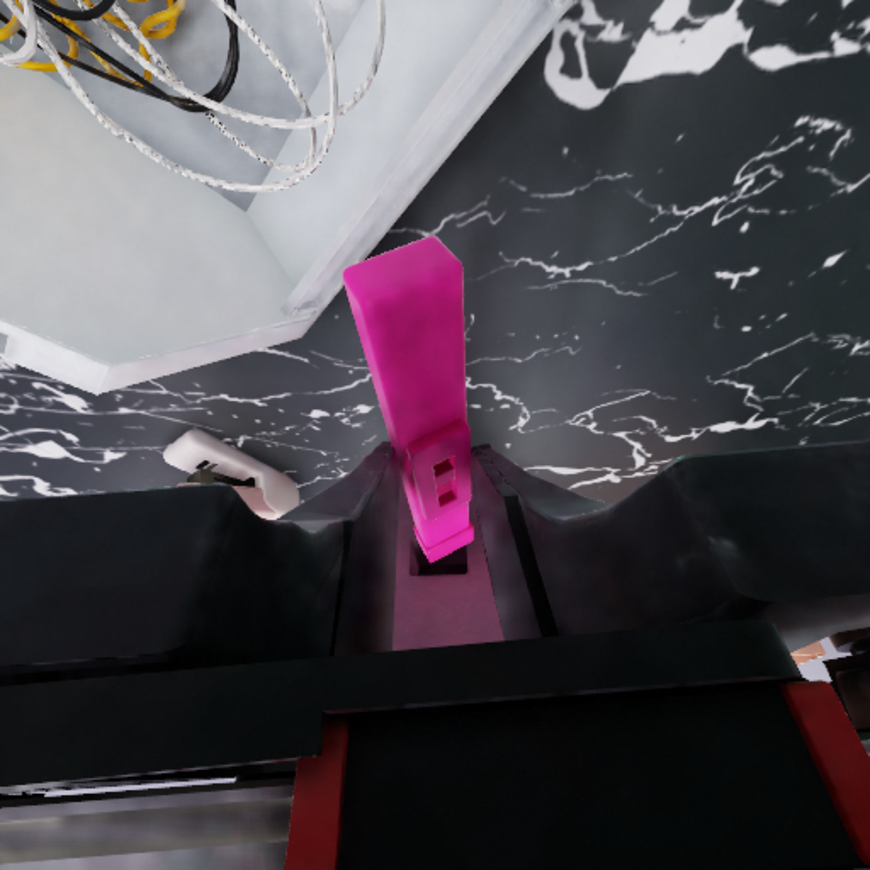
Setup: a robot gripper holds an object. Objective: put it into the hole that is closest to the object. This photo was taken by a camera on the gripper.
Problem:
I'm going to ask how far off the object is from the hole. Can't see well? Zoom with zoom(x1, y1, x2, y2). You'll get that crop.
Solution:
zoom(350, 400, 570, 620)
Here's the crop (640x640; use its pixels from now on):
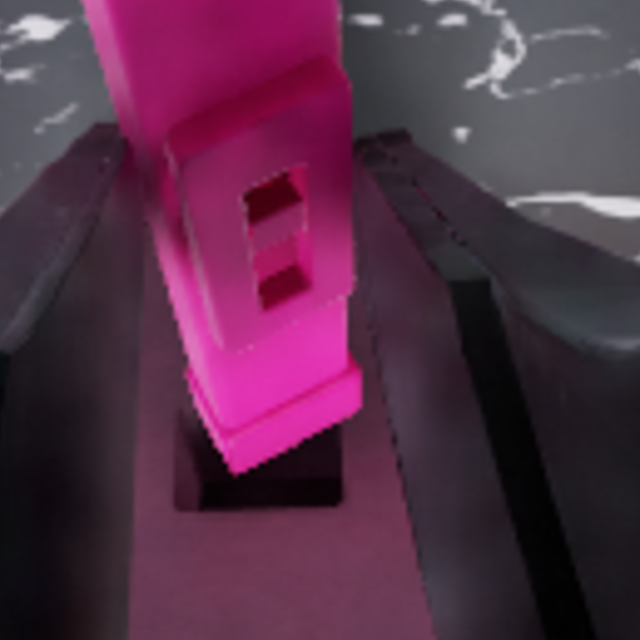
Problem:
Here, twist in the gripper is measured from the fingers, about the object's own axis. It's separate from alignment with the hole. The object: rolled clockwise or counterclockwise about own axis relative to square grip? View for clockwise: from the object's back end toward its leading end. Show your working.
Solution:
Across its leading end, its midline runs from (213, 439) to (341, 371)
Square in the fingers, that would run from (205, 411) to (351, 398)
So it's rolled about 24° counterclockwise
Final answer: counterclockwise
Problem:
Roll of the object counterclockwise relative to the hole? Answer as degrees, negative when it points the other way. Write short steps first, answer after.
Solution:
Across its leading end, its midline runs from (213, 439) to (341, 371)
Matched to the hole, that would run from (205, 406) to (351, 403)
So it's rolled about 28° counterclockwise
Final answer: +28
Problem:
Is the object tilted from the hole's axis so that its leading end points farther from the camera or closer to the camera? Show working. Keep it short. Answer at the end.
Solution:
If it were straight, the object would be seen about 26° from end-on
It's seen about 20° from end-on
Its back end leans 26 - 20 = 6° closer to the camera, so its leading end points farther from the camera
Final answer: farther
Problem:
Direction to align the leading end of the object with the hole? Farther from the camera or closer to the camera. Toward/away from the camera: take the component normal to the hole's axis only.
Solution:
closer
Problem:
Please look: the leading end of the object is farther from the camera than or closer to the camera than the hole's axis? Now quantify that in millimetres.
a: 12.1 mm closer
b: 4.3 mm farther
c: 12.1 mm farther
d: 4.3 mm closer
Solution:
b
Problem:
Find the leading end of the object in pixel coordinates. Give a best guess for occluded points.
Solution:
(278, 405)
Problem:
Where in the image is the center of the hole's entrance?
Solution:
(257, 454)
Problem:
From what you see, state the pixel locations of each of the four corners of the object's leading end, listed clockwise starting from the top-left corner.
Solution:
(192, 400), (319, 334), (364, 409), (234, 479)
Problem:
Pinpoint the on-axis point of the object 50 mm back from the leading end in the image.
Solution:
(259, 273)
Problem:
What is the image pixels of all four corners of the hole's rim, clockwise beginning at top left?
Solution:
(176, 405), (339, 399), (344, 507), (171, 512)
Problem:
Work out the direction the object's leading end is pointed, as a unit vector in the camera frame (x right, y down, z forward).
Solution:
[0.07, 0.54, 0.84]
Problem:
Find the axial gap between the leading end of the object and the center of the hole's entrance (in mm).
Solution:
7.7 mm
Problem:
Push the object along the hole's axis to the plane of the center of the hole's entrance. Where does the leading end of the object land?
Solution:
(281, 425)
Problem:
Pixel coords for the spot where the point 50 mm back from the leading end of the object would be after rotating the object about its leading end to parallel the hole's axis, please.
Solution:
(248, 240)
